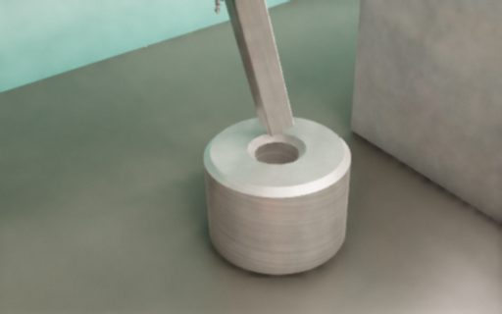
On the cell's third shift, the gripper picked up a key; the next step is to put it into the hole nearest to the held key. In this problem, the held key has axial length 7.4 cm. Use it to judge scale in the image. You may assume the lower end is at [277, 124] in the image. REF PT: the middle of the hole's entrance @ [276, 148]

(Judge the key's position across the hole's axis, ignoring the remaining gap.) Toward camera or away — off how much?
4 mm away from the camera.

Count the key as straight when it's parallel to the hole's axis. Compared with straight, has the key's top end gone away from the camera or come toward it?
Toward

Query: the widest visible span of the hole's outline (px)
55

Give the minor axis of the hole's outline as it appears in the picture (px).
29

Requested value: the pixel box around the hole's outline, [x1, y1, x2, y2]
[249, 134, 304, 163]

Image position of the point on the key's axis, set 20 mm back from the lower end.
[264, 74]

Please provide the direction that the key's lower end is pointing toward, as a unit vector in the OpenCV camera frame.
[0.21, 0.65, 0.73]

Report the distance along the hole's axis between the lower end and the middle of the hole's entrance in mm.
6 mm
